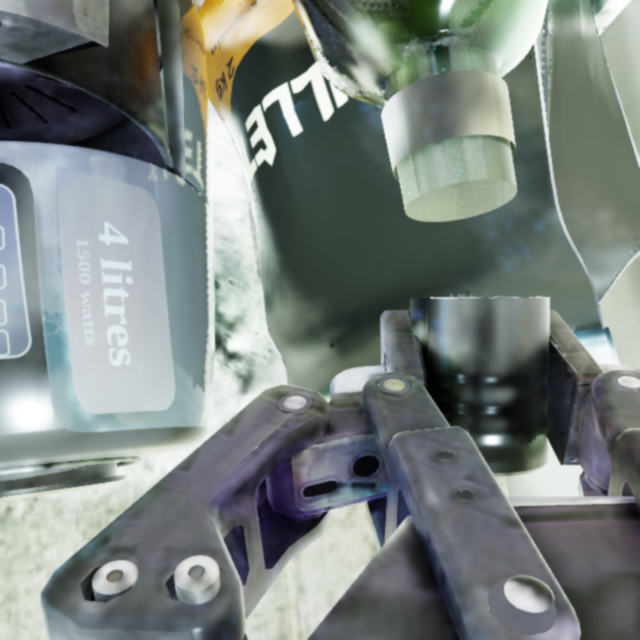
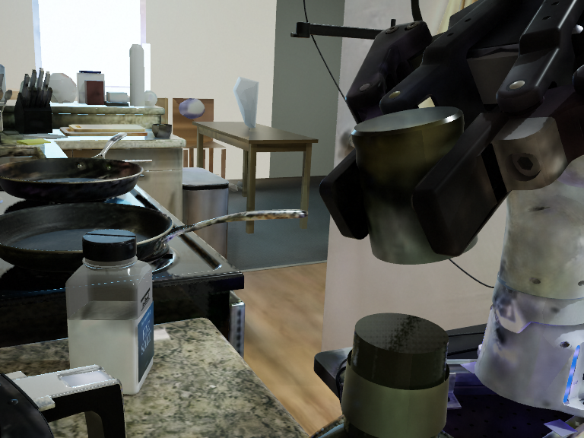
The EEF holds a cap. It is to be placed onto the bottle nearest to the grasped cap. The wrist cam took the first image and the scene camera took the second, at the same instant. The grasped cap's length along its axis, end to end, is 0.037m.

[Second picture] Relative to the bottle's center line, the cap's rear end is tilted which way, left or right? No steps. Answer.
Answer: left

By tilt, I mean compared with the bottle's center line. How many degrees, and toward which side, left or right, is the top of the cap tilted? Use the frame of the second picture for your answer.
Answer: 13 degrees, left

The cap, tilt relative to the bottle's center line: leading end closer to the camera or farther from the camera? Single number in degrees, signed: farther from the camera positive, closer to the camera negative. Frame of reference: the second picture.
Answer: 6

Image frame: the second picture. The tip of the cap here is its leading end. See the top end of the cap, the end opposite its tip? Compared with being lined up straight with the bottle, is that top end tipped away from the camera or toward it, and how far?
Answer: Toward the camera, 6 degrees.

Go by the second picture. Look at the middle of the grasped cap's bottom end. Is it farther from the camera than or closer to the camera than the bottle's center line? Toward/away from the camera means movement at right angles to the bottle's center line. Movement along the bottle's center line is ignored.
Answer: farther

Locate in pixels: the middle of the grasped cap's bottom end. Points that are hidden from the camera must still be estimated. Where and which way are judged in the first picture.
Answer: [478, 297]

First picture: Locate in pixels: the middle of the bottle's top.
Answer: [460, 202]

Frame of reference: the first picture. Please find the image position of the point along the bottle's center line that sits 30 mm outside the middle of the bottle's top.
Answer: [480, 320]

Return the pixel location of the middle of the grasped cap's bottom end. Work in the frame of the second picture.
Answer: [423, 243]

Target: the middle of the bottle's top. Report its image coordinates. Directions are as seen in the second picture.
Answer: [401, 331]

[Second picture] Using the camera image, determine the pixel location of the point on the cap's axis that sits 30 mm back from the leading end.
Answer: [409, 144]

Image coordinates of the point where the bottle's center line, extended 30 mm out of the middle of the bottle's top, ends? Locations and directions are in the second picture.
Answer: [411, 234]

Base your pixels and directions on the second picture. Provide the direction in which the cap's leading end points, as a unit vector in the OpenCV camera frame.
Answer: [0.20, 0.93, 0.29]

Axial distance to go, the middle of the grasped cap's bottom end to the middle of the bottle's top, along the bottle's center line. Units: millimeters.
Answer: 25.9 mm

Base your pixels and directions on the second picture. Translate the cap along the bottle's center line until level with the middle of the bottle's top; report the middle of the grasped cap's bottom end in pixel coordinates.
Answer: [414, 323]

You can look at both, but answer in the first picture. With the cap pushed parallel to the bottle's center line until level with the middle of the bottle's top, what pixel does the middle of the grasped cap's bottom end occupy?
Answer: [460, 191]

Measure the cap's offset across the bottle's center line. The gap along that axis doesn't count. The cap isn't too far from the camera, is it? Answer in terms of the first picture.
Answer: No, it isn't.

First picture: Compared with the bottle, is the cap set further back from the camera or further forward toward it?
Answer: Further forward

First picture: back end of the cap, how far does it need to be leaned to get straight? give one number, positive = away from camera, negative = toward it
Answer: -11°
